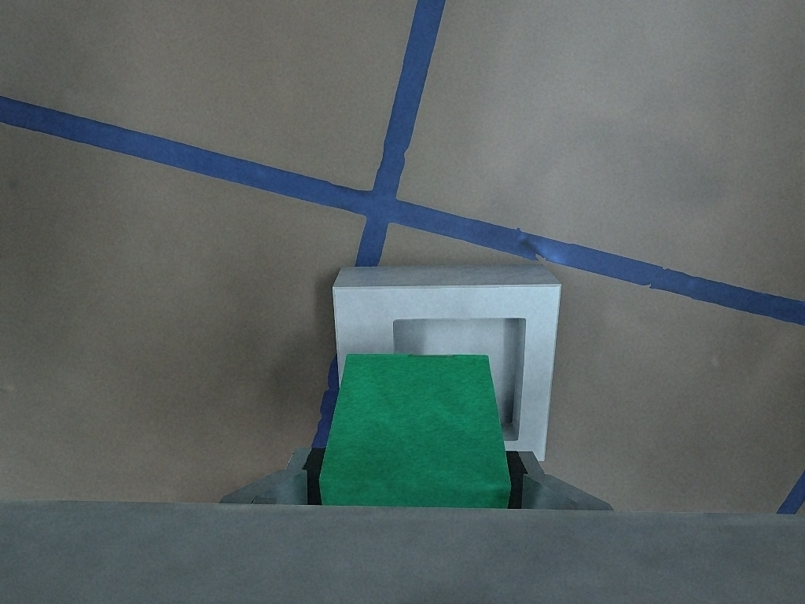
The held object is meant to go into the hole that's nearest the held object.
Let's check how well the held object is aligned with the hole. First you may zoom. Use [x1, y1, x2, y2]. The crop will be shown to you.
[220, 220, 600, 600]
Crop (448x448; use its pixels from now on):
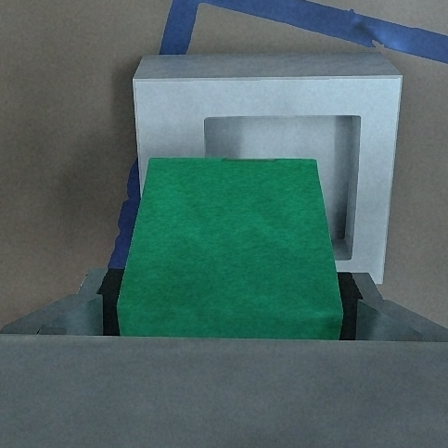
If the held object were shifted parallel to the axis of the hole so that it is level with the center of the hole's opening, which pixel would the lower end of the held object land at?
(230, 183)
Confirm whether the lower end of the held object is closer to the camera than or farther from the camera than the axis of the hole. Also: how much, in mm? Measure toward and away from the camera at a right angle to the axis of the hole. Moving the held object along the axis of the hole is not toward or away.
closer, 5.2 mm
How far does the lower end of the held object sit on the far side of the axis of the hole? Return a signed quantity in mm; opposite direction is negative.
-5.2
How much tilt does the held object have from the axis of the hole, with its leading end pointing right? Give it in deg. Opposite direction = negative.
1
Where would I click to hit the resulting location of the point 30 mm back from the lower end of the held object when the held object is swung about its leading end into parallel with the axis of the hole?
(233, 294)
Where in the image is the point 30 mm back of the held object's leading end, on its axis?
(233, 311)
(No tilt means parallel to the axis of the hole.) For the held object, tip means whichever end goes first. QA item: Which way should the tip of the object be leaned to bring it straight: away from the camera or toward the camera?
The tip should be leaned 11° away from the camera.
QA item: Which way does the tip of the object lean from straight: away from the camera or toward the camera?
The tip leans 11° toward the camera.
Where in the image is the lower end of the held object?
(231, 227)
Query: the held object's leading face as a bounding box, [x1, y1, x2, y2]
[147, 157, 319, 286]
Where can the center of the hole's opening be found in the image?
(280, 191)
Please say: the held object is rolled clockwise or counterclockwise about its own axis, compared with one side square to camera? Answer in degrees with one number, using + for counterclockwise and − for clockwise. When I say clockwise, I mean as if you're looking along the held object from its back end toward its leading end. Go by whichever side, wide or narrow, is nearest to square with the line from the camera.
-2
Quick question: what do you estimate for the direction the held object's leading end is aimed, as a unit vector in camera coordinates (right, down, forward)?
[0.01, -0.52, 0.85]
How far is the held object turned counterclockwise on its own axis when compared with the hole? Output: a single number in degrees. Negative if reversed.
-1
